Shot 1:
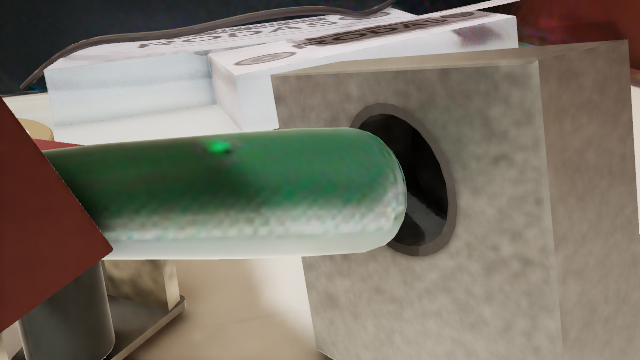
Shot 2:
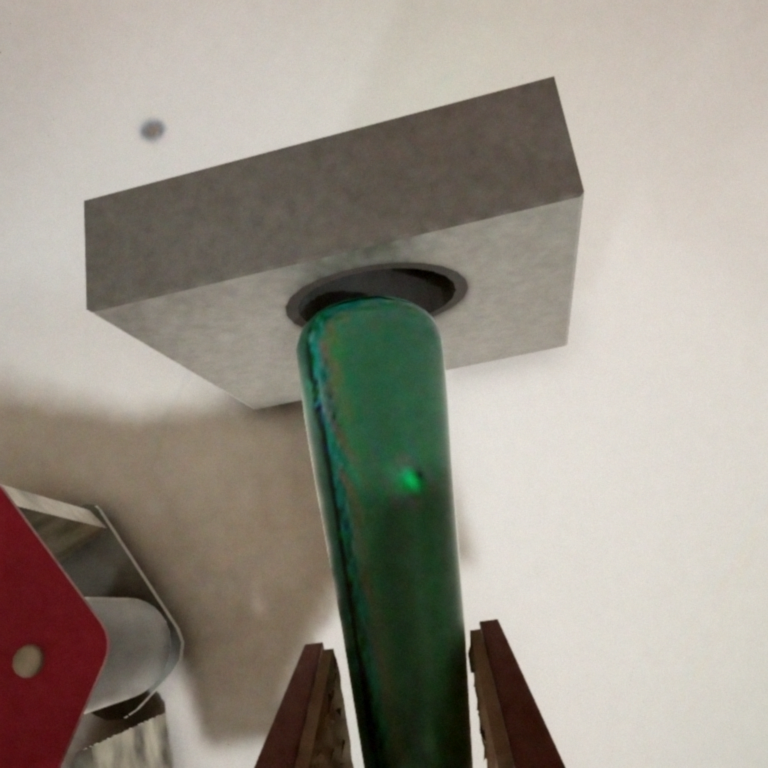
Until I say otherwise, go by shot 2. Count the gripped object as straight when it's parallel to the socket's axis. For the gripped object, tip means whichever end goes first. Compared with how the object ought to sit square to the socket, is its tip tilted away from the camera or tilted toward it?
Away from the camera
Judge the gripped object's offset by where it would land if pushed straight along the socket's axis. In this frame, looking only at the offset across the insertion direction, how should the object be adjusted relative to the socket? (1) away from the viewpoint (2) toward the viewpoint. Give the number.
2
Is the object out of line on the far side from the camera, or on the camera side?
On the far side from the camera, 1.8 mm.
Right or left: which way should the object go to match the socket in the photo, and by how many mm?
Right, 3.1 mm
